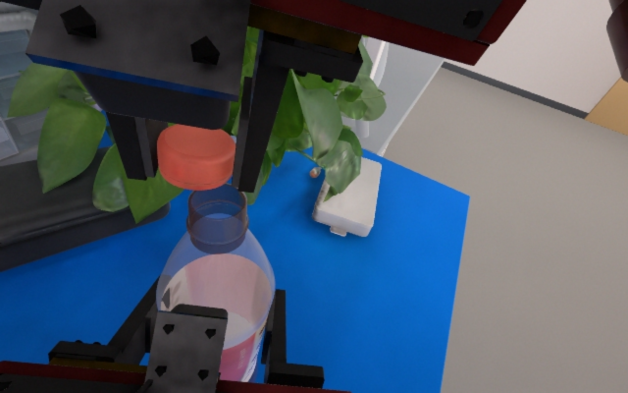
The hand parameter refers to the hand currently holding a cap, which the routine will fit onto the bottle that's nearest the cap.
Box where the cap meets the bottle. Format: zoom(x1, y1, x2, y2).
zoom(110, 80, 280, 250)
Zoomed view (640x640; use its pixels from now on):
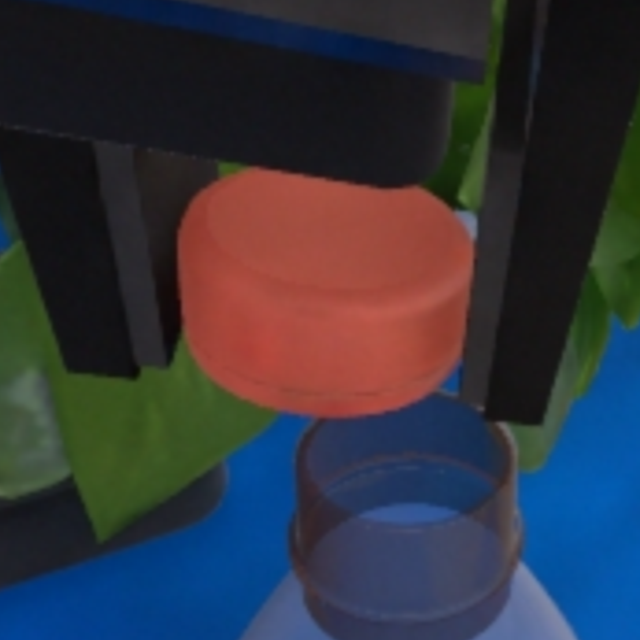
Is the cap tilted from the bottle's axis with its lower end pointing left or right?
left
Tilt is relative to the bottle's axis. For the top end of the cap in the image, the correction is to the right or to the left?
left
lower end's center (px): [330, 336]
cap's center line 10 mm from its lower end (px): [332, 262]
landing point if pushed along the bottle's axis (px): [334, 409]
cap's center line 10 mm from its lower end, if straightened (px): [326, 263]
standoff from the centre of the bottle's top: 11.3 mm
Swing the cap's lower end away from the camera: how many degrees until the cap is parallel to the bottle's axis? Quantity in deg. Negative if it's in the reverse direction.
2.0
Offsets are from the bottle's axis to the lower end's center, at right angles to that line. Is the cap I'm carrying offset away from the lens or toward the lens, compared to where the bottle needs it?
It's offset away from the lens.
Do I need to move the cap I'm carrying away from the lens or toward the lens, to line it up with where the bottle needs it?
I need to move it toward the lens.
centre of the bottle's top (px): [409, 454]
